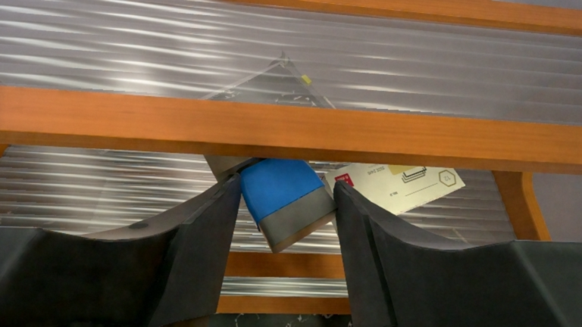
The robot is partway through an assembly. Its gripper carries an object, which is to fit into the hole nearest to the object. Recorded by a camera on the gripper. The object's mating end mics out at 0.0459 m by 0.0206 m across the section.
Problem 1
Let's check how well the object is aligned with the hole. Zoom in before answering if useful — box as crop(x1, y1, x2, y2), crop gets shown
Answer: crop(170, 110, 340, 280)
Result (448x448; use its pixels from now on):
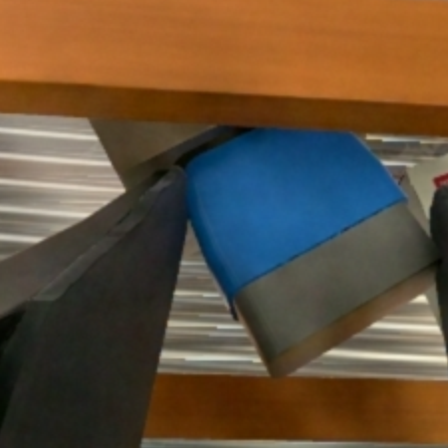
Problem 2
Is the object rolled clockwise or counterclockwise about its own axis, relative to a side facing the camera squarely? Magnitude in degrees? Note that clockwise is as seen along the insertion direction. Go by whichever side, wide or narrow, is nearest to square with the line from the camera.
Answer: 12° clockwise
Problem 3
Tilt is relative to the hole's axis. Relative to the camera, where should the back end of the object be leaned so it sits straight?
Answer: Away from the camera
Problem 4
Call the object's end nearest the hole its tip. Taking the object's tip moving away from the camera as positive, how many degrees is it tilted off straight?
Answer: 10°
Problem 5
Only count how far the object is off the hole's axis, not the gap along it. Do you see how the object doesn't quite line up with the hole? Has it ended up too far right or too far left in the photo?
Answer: It's ended up too far left.
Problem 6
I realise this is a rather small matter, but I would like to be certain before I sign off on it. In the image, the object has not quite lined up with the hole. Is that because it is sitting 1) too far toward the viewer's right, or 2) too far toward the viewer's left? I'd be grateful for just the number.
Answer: 2
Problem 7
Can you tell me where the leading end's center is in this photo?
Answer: [251, 148]
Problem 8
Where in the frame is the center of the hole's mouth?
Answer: [260, 134]
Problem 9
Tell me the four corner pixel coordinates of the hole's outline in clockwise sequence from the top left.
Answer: [171, 159], [342, 74], [333, 114], [181, 193]
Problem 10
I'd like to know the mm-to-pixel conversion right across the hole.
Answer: 3.9
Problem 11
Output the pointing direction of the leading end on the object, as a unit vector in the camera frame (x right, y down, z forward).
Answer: [-0.51, -0.72, 0.48]
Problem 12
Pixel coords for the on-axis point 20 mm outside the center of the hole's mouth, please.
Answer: [301, 198]
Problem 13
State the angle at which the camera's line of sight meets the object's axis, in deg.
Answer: 59
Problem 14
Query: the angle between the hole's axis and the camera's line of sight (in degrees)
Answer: 68
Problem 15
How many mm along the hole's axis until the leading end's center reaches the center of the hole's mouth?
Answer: 2 mm
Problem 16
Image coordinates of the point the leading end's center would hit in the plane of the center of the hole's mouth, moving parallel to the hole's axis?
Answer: [247, 142]
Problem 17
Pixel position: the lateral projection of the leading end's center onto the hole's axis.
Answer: [264, 140]
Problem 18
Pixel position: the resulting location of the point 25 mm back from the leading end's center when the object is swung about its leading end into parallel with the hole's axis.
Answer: [302, 230]
